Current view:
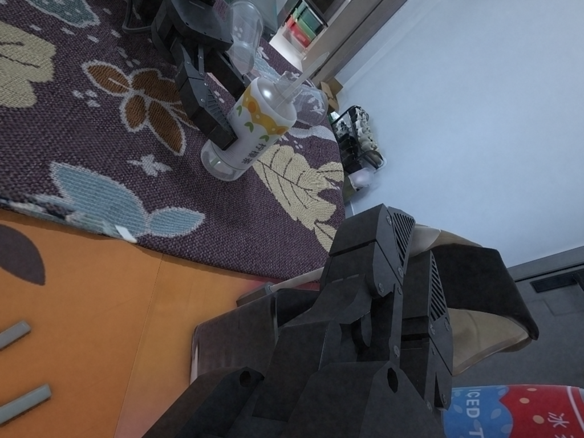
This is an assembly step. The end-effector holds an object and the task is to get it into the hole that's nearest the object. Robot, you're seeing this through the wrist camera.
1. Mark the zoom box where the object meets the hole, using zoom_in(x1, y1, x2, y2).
zoom_in(220, 220, 320, 320)
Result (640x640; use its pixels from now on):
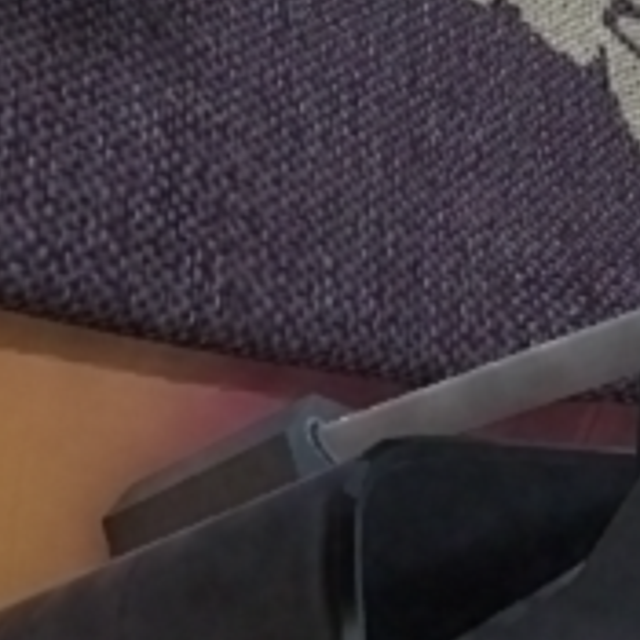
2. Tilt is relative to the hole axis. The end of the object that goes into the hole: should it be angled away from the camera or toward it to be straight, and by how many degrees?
Away from the camera, 4°
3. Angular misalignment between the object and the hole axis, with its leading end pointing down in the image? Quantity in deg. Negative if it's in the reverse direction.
-4
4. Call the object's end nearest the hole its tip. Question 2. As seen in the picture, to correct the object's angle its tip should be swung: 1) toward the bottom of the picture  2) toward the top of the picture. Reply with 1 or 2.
1
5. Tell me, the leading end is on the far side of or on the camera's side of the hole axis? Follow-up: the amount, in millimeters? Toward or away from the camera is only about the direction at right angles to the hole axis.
Camera's side, 5.2 mm
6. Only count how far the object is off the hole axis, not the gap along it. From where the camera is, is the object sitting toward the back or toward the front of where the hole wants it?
front
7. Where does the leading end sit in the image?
x=332, y=449
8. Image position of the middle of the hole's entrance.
x=331, y=449
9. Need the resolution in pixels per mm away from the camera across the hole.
4.8
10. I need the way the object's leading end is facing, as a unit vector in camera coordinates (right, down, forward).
[-0.73, 0.40, 0.55]
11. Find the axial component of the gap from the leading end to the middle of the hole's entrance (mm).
6.0 mm
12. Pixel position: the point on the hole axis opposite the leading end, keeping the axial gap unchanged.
x=355, y=438
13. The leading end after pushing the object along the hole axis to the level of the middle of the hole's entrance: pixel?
x=308, y=460
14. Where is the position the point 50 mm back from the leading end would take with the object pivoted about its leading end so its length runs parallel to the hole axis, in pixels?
x=560, y=344
